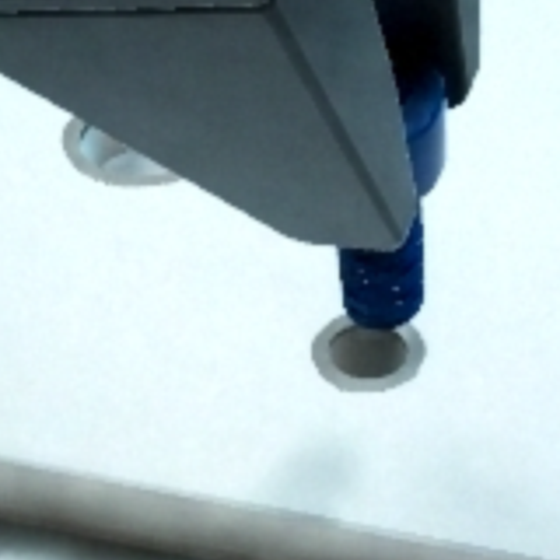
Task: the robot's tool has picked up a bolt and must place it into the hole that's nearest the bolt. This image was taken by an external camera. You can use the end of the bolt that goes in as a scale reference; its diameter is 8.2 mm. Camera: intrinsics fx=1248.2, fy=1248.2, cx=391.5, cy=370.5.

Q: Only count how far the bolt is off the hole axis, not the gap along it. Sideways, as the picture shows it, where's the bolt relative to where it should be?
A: Too far right

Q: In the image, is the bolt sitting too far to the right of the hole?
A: Yes

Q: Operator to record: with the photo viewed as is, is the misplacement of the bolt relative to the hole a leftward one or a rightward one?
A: Rightward

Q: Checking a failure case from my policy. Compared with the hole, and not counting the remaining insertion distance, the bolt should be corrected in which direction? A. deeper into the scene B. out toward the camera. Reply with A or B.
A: A

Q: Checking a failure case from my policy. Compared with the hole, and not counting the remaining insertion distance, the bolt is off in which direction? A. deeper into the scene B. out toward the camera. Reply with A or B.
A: B

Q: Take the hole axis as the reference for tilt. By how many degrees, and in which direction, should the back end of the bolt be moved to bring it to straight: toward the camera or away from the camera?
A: 12.2°, away from the camera

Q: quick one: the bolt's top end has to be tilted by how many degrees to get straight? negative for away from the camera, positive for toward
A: -12.2°
